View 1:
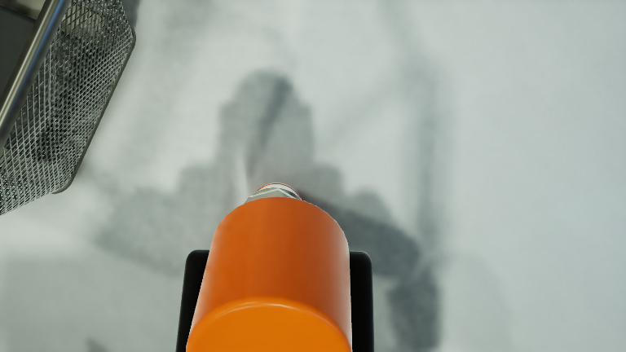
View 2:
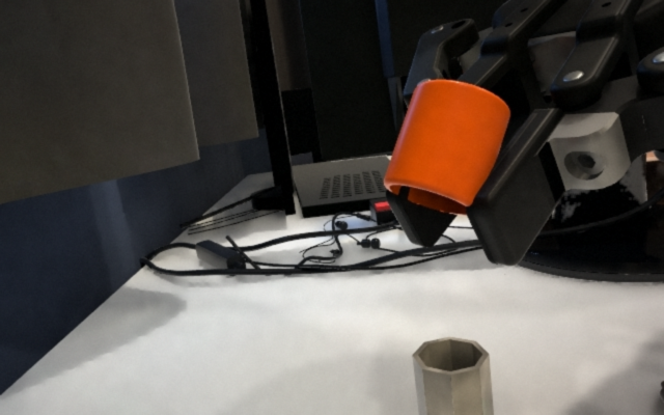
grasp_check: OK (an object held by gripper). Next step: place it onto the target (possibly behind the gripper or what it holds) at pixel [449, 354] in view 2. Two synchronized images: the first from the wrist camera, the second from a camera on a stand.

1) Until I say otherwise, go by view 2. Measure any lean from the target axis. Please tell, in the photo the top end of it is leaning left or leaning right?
right

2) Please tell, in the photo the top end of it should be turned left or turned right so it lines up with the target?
left

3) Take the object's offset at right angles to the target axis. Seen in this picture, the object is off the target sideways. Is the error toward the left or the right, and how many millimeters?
Toward the left, 1 mm

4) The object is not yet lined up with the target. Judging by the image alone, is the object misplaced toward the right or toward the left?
Toward the left

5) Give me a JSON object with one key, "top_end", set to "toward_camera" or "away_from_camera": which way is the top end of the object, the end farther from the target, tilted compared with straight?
{"top_end": "away_from_camera"}

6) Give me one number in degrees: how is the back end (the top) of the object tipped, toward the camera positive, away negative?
-24°

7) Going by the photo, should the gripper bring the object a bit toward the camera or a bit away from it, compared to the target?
A bit toward the camera, 2 mm.

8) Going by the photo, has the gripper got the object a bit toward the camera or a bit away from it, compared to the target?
A bit away from the camera, 2 mm.
